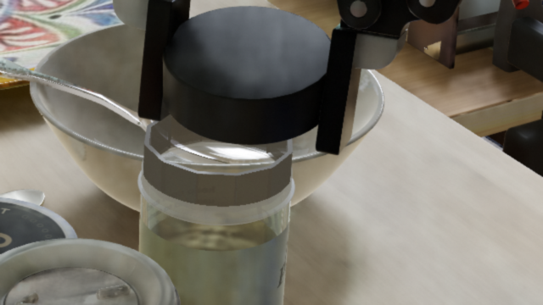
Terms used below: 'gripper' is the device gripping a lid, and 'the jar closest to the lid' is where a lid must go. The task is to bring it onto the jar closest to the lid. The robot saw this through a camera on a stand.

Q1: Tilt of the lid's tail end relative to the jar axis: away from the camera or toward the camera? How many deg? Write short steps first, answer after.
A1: Bottom at (248, 93)
10 mm back along its center line: (249, 65)
If it were straight, that would be at (250, 63)
The difference has a component of 2.2 px toward the camera
At about 1.42 px/mm, that's 2.2 / 1.42 = 1.5 mm
Its tail end leans asin(1.5 / 10) = 9° that way, so its bottom points away from the camera
Final answer: Toward, 9 deg
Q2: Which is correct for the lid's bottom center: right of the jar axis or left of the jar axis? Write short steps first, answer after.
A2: Bottom at (248, 93), jar at (218, 138)
Gap along the axis ≈ 13.5 mm
Pushed straight on, it lands at (246, 133)
Its miss has a component of 26.8 px right
Scale that way ≈ 3.32 px/mm
Offset = 26.8 / 3.32 = 8.1 mm
Final answer: Right
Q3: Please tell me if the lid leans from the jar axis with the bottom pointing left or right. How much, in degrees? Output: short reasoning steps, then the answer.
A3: Bottom at (248, 93)
10 mm back along its center line: (249, 65)
If it were straight, that would be at (250, 63)
The difference has a component of 1.2 px left
At about 3.4 px/mm, that's 1.2 / 3.4 = 0.4 mm
Its tail end leans asin(0.4 / 10) = 2° that way, so its bottom points right
Final answer: Right, 2 deg
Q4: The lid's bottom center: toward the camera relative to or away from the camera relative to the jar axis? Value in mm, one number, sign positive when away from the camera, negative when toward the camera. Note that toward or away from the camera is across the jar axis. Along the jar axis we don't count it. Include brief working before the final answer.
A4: Bottom at (248, 93), jar at (218, 138)
Gap along the axis ≈ 13.5 mm
Pushed straight on, it lands at (246, 133)
Its miss has a component of 6.8 px away from the camera
Scale that way ≈ 1.53 px/mm
Offset = 6.8 / 1.53 = 4.4 mm
Final answer: 4.4
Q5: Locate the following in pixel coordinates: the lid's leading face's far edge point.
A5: (250, 46)
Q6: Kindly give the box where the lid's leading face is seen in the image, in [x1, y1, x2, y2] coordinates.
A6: [163, 46, 334, 145]
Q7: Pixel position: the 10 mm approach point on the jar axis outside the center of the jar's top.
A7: (220, 109)
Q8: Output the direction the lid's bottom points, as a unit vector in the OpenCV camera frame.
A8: [-0.03, 0.80, 0.60]
